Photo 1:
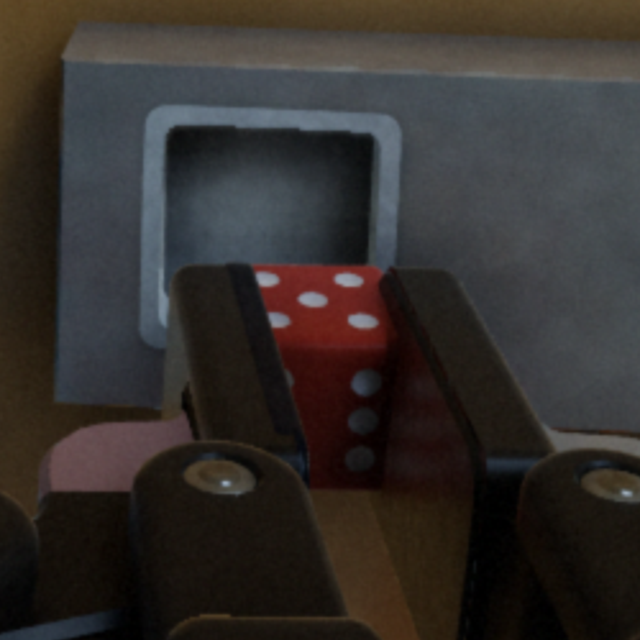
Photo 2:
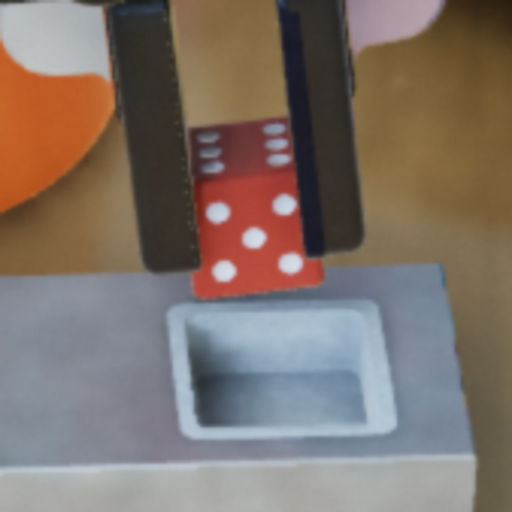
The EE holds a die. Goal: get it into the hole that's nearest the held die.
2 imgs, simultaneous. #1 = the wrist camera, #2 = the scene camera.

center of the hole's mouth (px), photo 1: (268, 232)
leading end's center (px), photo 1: (295, 332)
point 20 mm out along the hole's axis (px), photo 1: (271, 296)
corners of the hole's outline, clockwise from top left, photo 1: (163, 123), (382, 132), (371, 340), (157, 330)
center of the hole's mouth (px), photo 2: (281, 368)
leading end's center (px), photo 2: (255, 265)
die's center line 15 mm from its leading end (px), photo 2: (243, 151)
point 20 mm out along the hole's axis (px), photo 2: (287, 232)
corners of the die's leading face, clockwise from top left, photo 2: (186, 241), (316, 226), (326, 288), (194, 304)
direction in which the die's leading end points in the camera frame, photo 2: [0.12, 0.84, 0.52]
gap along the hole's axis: 10 mm
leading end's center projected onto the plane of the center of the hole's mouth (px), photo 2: (252, 332)
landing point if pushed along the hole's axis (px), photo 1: (292, 298)

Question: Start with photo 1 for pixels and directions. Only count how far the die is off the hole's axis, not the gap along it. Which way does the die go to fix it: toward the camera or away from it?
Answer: Toward the camera, 7 mm.

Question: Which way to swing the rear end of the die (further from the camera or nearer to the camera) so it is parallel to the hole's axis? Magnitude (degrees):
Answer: nearer, 10.4°

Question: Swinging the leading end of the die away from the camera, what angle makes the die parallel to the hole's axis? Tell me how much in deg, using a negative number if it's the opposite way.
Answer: 10.4

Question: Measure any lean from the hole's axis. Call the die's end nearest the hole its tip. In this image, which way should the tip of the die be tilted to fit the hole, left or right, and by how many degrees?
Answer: Right, 5.2 degrees

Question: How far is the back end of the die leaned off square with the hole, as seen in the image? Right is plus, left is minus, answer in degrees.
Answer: 5.2°

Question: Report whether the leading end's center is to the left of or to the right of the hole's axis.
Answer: right

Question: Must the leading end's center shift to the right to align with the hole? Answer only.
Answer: no
